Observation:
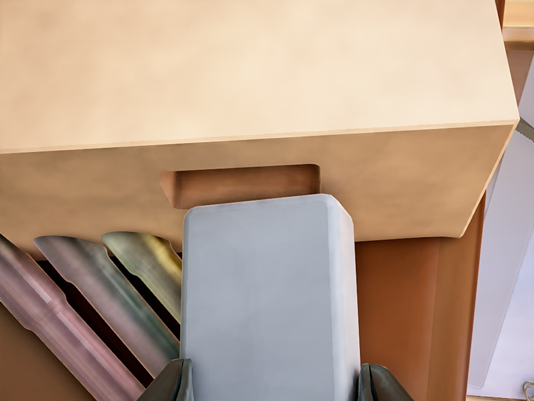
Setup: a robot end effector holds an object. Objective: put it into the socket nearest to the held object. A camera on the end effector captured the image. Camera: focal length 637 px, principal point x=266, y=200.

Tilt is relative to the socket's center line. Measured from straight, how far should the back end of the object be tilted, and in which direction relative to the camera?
9°, toward the camera

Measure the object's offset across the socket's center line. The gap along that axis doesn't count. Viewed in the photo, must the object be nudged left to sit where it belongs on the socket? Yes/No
Yes

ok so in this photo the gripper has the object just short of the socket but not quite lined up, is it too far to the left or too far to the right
too far to the right

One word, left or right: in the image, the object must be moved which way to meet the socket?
left
